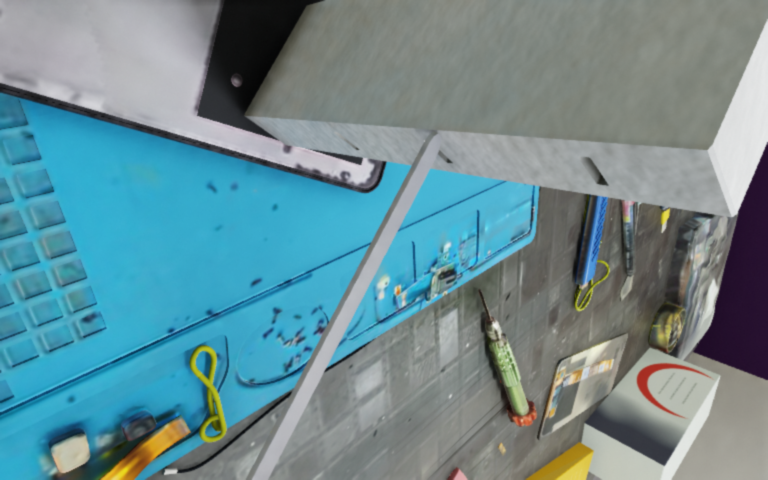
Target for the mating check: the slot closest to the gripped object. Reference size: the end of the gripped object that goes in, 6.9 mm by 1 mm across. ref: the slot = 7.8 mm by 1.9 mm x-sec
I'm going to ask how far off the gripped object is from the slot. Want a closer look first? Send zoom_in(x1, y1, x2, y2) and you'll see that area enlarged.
zoom_in(290, 70, 520, 300)
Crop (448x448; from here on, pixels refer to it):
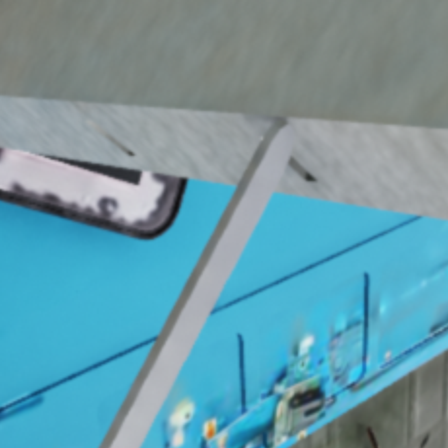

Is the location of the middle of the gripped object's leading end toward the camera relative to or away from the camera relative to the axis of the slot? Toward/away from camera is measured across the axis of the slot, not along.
toward

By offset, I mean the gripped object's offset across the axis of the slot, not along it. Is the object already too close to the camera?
Yes

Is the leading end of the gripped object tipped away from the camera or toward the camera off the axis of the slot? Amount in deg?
toward, 0.9 degrees

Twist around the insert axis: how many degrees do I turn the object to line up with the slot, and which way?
30.5°, counterclockwise

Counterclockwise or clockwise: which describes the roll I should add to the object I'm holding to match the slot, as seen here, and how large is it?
Counterclockwise, 30.5°.
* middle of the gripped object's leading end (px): [288, 126]
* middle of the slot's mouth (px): [290, 160]
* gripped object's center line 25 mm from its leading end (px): [154, 382]
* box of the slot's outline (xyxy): [259, 137, 319, 182]
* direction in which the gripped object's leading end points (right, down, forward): [0.46, -0.88, 0.10]
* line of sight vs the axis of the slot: 71.3 degrees
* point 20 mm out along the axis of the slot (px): [195, 344]

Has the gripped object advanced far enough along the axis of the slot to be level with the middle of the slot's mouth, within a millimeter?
yes
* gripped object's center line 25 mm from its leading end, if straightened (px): [156, 383]
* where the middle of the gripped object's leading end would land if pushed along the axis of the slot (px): [291, 122]
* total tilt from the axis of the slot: 1.0 degrees
